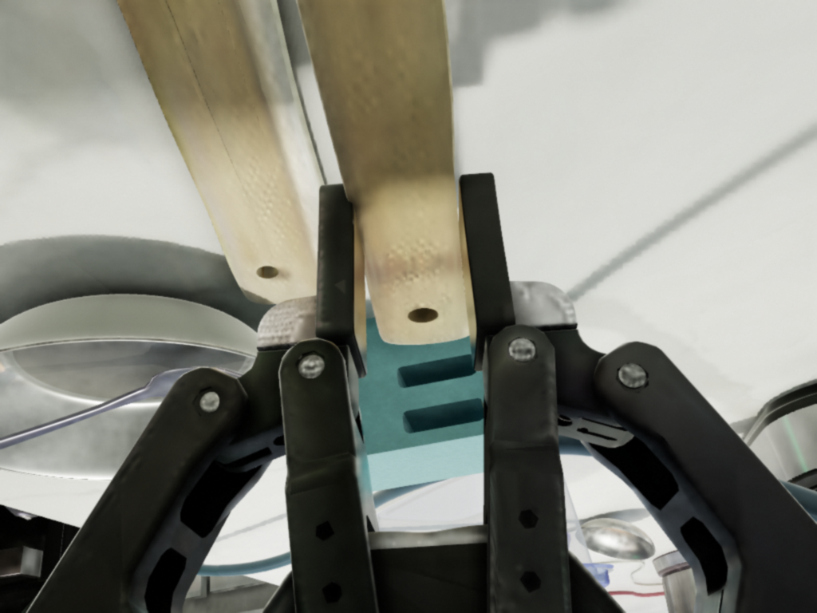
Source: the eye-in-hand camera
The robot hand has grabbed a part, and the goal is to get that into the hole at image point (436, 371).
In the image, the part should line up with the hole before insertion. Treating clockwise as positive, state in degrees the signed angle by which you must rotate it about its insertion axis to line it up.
-3.9°
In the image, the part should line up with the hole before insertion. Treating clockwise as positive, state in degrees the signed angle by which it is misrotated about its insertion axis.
+3.9°
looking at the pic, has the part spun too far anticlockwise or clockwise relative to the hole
clockwise
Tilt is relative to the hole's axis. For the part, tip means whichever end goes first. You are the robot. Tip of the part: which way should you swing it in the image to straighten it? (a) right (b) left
a
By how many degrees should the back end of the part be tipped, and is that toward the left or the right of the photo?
5.0°, toward the left.
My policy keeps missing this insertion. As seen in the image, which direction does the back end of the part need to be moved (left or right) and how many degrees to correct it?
Left, 5.0 degrees
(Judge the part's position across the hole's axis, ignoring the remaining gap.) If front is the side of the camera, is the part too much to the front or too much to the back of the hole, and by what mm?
Too much to the front, 8.5 mm.
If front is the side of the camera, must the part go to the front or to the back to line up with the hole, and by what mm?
To the back, 8.5 mm.
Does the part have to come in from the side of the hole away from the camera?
No
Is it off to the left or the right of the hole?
right
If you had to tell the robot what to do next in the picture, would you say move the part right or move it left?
I'd say move it left.
